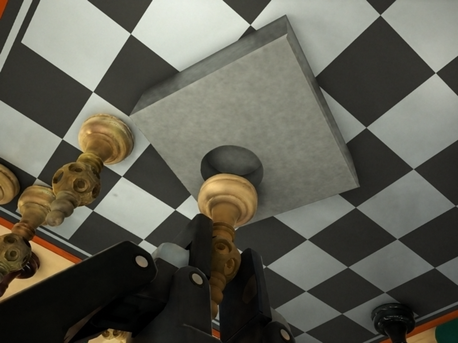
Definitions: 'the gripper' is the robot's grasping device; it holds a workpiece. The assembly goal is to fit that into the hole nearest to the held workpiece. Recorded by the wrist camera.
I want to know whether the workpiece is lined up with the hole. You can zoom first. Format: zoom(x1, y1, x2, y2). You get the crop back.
zoom(100, 83, 360, 343)
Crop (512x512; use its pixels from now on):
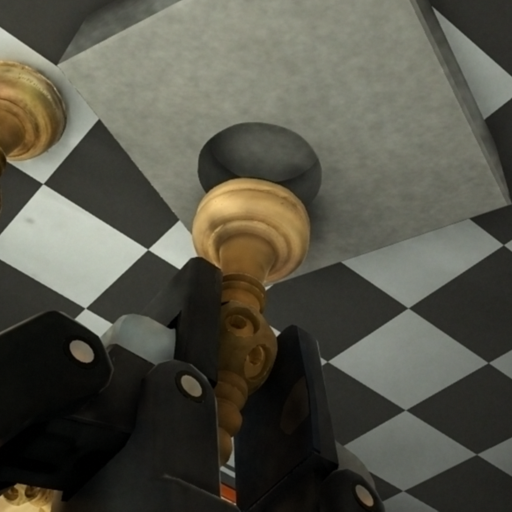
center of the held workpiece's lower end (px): [253, 220]
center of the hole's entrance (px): [259, 174]
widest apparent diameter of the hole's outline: 125 px
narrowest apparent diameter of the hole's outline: 97 px
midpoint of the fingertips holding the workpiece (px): [225, 328]
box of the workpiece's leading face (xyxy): [197, 175, 310, 261]
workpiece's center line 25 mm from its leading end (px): [242, 292]
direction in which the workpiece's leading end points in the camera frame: [0.10, -0.59, 0.80]
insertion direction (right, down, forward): [0.09, -0.60, 0.79]
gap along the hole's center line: 8 mm
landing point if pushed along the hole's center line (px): [256, 200]
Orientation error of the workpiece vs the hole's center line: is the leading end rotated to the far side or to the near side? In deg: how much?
1 deg to the far side
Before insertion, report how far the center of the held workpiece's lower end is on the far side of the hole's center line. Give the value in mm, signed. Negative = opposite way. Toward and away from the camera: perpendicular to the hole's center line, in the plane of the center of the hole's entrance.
8
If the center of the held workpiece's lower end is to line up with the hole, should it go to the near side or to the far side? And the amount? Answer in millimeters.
8 mm to the near side
